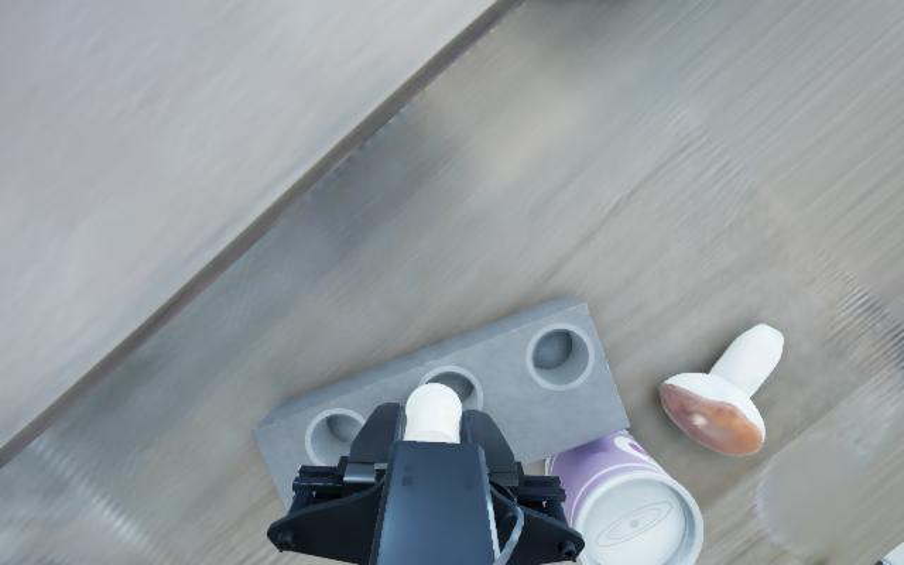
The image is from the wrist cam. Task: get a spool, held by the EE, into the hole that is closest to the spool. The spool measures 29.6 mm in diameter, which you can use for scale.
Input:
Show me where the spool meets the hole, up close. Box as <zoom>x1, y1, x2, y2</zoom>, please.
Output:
<zoom>340, 330, 510, 500</zoom>
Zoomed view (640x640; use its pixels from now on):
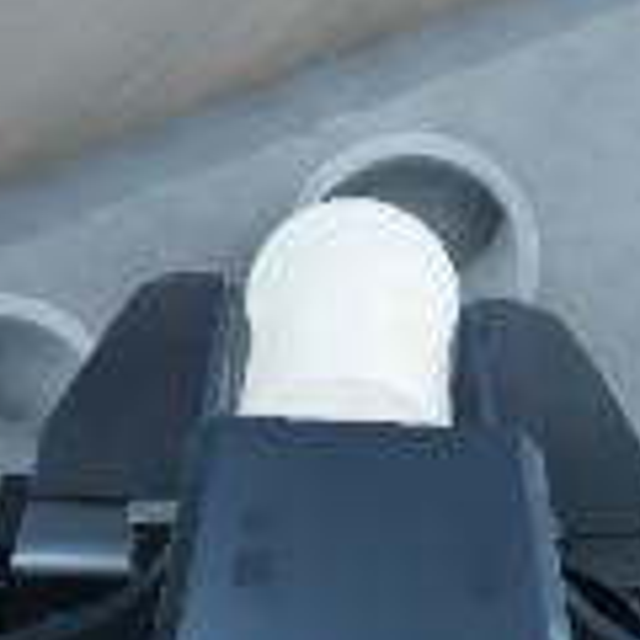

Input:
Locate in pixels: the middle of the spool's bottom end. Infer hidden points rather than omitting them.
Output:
(352, 297)

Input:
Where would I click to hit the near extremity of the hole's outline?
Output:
(415, 154)

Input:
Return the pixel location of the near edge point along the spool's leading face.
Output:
(356, 198)

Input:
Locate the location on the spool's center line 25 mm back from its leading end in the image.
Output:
(346, 389)

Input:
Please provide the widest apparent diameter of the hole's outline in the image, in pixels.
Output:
216 px

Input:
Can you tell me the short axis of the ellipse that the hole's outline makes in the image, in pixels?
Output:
209 px

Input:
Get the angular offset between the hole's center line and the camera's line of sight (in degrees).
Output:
21°

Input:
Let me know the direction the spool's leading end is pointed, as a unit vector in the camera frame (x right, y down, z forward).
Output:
[-0.01, -0.15, 0.99]

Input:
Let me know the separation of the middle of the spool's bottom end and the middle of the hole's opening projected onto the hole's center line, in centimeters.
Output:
0.14 cm

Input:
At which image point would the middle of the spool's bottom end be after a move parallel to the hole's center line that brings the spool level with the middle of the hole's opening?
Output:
(353, 293)

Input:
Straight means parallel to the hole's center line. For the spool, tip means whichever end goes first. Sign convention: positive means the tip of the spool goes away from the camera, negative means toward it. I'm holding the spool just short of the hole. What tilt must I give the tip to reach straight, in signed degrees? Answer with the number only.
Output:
4

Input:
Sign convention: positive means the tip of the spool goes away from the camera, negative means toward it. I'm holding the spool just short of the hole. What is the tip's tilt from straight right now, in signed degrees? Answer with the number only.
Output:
-4

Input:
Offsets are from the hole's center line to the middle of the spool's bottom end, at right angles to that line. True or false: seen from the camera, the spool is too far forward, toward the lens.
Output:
False
